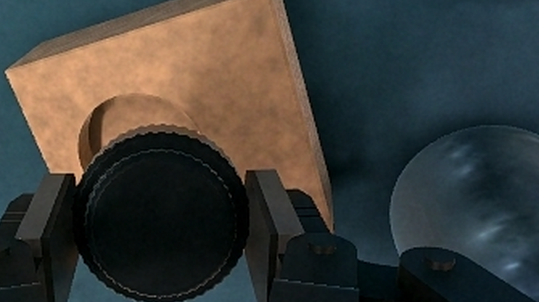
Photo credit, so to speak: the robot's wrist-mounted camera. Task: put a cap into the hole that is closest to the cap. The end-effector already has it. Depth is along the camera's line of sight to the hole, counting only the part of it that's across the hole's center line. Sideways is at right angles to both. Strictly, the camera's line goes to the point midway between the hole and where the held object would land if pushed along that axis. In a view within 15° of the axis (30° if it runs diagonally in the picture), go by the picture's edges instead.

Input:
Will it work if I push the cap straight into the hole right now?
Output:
Not yet. Swing the cap's back end 4° left and 18° away from the camera, pivoting on its leading end. Shift the cap 11 mm left and 15 mm away from the camera. Then guide it straight in.
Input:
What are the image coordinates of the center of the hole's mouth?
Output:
(140, 155)
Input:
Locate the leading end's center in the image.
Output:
(161, 205)
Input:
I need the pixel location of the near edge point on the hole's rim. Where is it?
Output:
(165, 99)
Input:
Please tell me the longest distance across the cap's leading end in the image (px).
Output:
166 px
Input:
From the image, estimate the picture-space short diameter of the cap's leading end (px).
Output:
159 px
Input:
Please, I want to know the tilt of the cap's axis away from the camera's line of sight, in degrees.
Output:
14°
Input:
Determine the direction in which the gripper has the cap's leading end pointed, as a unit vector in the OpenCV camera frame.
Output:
[0.01, -0.24, 0.97]
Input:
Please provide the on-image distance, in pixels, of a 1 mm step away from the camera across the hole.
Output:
2.7
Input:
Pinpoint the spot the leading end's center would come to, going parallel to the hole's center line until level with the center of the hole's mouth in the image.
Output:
(190, 131)
